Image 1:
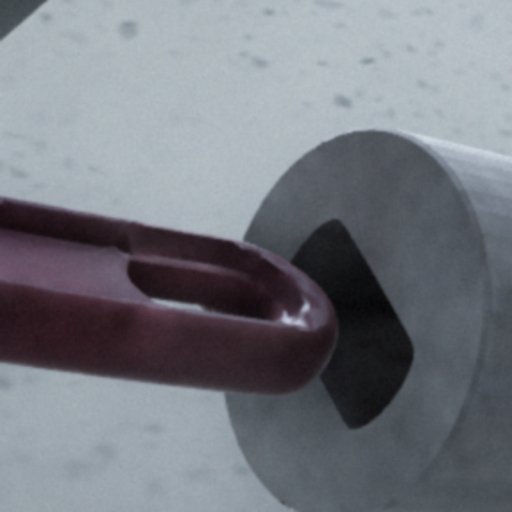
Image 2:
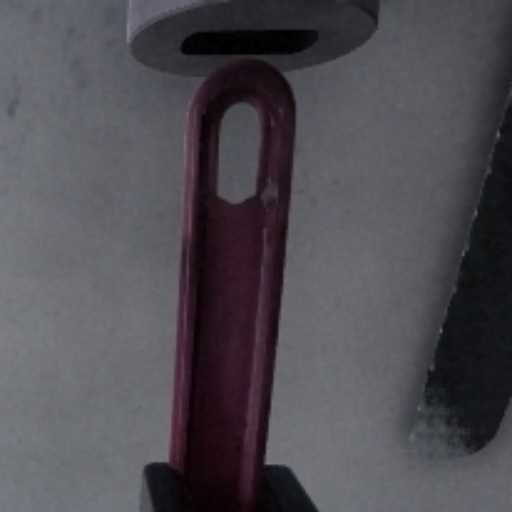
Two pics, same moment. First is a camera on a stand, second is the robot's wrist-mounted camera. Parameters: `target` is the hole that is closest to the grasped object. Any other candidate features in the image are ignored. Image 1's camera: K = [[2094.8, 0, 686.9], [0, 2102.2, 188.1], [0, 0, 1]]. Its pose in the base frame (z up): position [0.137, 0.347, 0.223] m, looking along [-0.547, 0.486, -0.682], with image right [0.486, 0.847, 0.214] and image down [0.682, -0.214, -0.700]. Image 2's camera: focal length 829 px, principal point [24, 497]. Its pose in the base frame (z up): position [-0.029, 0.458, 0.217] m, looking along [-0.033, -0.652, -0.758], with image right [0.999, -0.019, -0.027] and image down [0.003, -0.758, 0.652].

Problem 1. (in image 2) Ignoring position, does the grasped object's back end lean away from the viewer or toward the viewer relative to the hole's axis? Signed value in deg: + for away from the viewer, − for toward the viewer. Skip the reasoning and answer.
-1
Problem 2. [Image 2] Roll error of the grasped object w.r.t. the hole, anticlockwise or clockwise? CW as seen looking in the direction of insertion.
anticlockwise
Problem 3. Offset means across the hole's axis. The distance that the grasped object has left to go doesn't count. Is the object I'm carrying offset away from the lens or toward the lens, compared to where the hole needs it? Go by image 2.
It's offset away from the lens.
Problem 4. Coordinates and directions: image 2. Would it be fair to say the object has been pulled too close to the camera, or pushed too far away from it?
pushed
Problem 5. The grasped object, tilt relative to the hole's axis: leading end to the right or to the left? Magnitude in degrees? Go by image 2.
1° right
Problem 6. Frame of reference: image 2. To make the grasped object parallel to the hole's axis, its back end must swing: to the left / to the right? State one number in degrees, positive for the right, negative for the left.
1
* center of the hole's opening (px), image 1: [344, 322]
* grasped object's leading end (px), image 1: [318, 329]
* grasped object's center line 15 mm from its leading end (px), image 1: [204, 311]
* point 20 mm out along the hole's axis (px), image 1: [192, 300]
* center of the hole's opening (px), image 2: [248, 43]
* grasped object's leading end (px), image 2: [244, 60]
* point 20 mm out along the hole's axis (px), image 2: [242, 162]
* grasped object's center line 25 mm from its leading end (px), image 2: [235, 205]
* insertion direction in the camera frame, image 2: [0.00, -0.98, -0.20]
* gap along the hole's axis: 2.3 mm
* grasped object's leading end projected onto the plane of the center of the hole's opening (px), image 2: [245, 46]
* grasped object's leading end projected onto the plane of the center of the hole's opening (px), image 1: [335, 331]
